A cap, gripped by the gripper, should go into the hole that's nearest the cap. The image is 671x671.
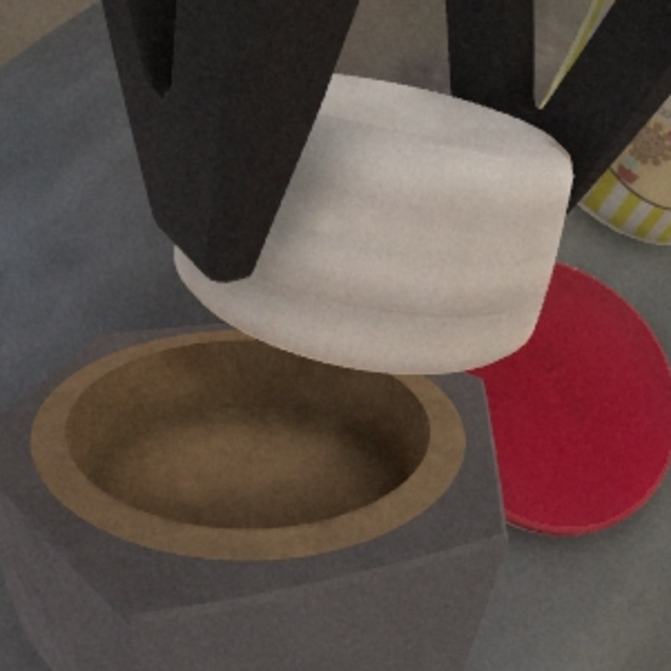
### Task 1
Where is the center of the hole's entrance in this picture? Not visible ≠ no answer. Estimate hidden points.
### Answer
[247, 410]

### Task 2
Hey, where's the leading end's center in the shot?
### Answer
[357, 274]

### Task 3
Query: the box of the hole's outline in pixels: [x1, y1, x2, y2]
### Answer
[65, 340, 430, 529]

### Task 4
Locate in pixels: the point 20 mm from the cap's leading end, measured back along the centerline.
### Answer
[390, 103]

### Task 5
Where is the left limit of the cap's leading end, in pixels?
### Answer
[177, 250]

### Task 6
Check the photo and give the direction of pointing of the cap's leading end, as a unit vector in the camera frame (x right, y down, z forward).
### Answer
[-0.11, 0.84, 0.53]

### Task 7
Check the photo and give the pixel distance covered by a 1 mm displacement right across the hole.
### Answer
7.9

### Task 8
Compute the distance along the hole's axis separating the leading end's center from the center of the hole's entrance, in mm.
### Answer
18.0 mm

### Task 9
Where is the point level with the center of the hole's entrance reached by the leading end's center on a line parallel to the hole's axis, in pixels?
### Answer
[347, 411]

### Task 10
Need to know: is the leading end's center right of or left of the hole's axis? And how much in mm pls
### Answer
right, 12.6 mm

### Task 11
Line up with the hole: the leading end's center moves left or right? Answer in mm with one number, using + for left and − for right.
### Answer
12.6

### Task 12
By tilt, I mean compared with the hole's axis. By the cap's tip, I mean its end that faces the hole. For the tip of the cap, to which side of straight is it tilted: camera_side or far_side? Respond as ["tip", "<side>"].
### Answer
["tip", "far_side"]

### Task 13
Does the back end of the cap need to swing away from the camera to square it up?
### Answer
Yes

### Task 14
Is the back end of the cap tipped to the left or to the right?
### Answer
right

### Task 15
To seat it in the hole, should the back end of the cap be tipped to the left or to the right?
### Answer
left
